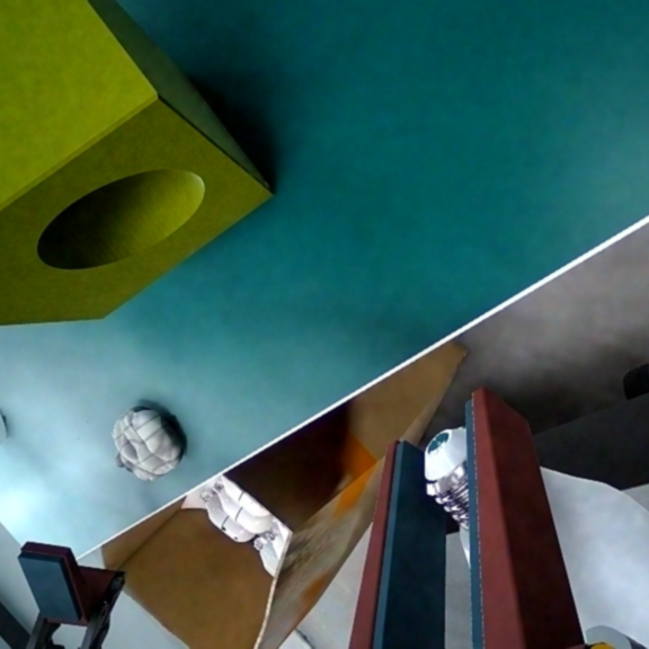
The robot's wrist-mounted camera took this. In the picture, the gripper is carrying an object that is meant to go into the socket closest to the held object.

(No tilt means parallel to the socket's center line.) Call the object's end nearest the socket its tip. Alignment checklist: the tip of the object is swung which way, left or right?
left
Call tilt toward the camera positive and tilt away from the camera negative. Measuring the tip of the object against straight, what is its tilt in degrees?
+4°
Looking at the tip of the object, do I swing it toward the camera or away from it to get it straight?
Away
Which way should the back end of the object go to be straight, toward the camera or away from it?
Toward the camera, by 4°.
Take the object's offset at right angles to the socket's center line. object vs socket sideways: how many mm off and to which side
28.8 mm, right
